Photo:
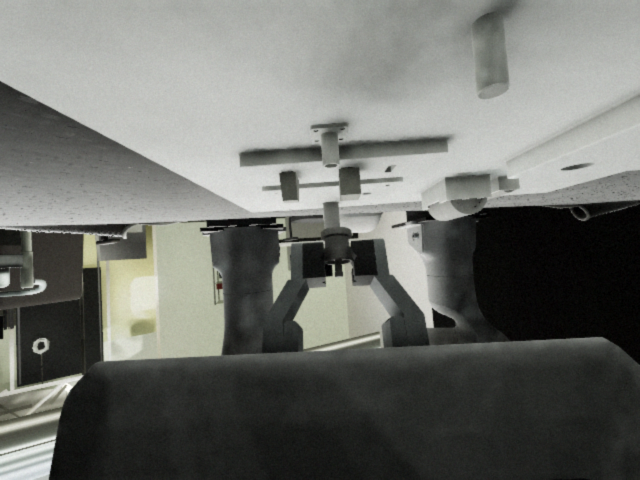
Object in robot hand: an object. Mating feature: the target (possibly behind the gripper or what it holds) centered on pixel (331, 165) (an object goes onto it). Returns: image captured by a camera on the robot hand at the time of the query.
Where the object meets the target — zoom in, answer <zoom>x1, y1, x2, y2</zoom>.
<zoom>220, 130, 420, 330</zoom>
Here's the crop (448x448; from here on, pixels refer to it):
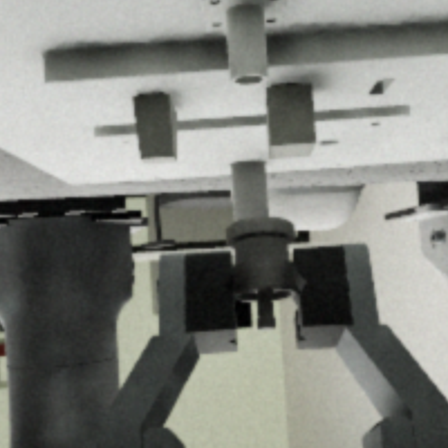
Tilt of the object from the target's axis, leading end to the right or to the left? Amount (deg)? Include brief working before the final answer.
Leading end at (259, 227)
20 mm back along its center line: (266, 319)
If it were straight, that would be at (266, 321)
The difference has a component of 0.1 px to the right
At about 4.8 px/mm, that's 0.1 / 4.8 = 0.0 mm
Its back end leans asin(0.0 / 20) = 0° that way
Answer: 0°
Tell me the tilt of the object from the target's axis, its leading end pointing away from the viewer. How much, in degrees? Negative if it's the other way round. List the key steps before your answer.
If it were straight, the object would be seen about 86° from end-on
It's seen about 72° from end-on
Its back end leans 86 - 72 = 14° toward the viewer, so its leading end points away from the viewer
Answer: 14
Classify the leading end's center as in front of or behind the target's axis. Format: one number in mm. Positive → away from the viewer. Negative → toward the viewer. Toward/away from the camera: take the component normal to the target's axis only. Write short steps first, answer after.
Leading end at (259, 227), target at (249, 80)
Gap along the axis ≈ 32.0 mm
Pushed straight on, it lands at (250, 79)
Its miss has a component of 0.2 px toward the viewer
Scale that way ≈ 1.34 px/mm
Offset = 0.2 / 1.34 = 0.1 mm
Answer: -0.1
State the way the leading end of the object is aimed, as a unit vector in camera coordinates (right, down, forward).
[-0.05, -0.96, 0.29]
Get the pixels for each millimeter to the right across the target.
4.6
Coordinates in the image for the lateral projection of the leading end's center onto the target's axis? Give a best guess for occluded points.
(258, 227)
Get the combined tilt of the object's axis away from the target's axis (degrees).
14
